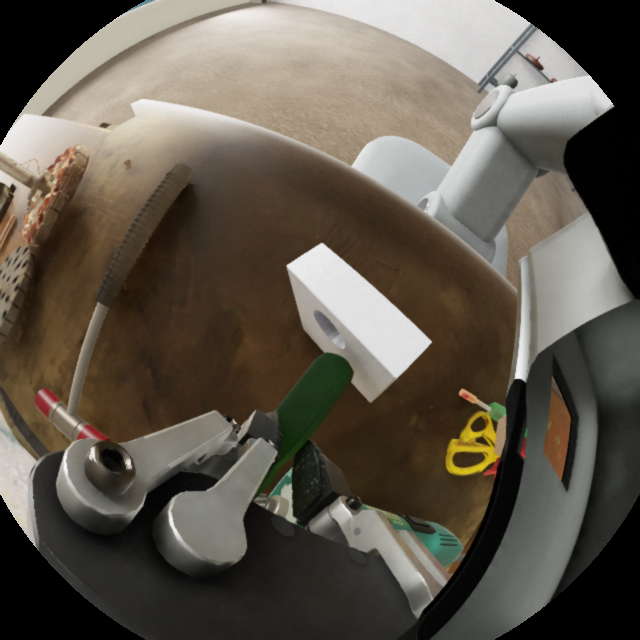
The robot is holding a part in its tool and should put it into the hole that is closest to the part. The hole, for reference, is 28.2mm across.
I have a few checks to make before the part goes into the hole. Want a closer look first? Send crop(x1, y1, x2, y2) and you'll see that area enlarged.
crop(250, 270, 440, 460)
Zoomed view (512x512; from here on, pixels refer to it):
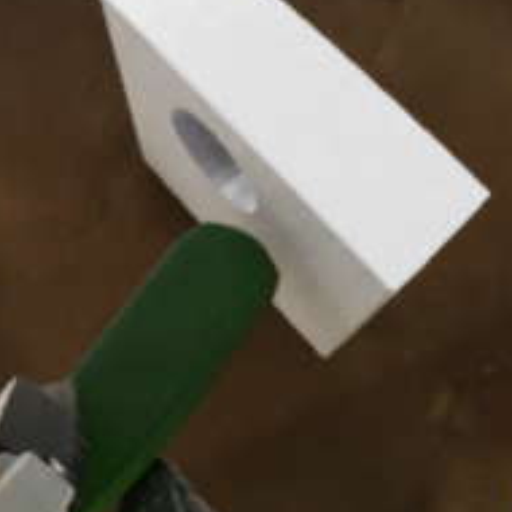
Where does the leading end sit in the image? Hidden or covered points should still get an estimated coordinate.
[247, 245]
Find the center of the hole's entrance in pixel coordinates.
[212, 160]
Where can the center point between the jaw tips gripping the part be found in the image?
[97, 430]
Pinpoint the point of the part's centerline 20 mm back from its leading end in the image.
[191, 316]
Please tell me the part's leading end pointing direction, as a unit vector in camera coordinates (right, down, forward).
[0.60, -0.67, 0.44]
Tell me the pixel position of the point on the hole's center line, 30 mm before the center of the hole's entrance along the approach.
[101, 246]
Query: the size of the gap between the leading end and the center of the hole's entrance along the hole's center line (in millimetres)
5.5
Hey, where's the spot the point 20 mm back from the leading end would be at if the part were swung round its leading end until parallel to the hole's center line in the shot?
[175, 304]
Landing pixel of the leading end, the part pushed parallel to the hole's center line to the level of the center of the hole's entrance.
[265, 229]
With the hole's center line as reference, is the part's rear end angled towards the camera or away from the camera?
towards
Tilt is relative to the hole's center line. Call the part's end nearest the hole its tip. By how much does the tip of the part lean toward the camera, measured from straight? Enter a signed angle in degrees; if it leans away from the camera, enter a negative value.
-11°
